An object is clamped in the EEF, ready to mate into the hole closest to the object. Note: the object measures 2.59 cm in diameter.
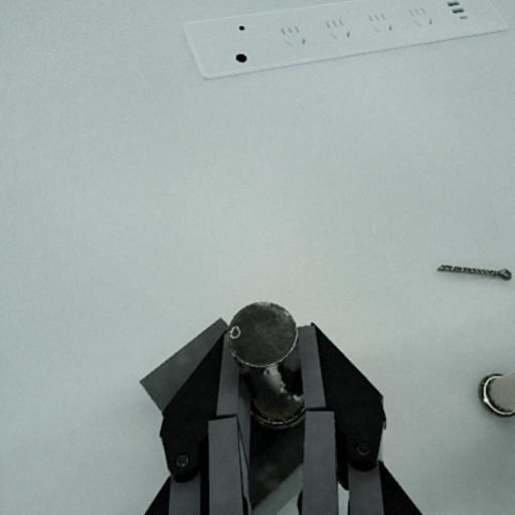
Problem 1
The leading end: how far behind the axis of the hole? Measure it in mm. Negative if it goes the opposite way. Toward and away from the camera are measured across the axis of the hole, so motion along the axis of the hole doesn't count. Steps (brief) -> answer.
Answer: Leading end at [279, 396], hole at [245, 422]
Gap along the axis ≈ 5.1 mm
Pushed straight in, it lands at [280, 400]
Its miss has a component of 8.4 px away from the viewer
Scale that way ≈ 2.5 px/mm
Offset = 8.4 / 2.5 = 3.4 mm
Final answer: 3.4
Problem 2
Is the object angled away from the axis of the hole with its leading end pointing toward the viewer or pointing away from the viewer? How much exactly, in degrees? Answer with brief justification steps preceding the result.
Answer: Leading end at [279, 396]
50 mm back along its center line: [266, 351]
If it were straight, that would be at [265, 340]
The difference has a component of 10.7 px toward the viewer
At about 3.0 px/mm, that's 10.7 / 3.0 = 3.6 mm
Its tail end leans asin(3.6 / 50) = 4° that way, so its leading end points away from the viewer
Final answer: Away, 4°
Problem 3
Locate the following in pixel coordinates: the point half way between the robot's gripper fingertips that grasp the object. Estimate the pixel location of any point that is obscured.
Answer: [273, 360]
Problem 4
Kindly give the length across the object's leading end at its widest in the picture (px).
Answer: 66 px
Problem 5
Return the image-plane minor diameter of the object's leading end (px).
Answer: 66 px
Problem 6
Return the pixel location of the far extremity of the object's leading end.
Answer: [267, 366]
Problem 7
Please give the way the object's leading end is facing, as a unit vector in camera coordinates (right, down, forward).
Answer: [0.11, 0.51, 0.85]
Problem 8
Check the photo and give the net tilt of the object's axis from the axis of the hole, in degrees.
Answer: 4°
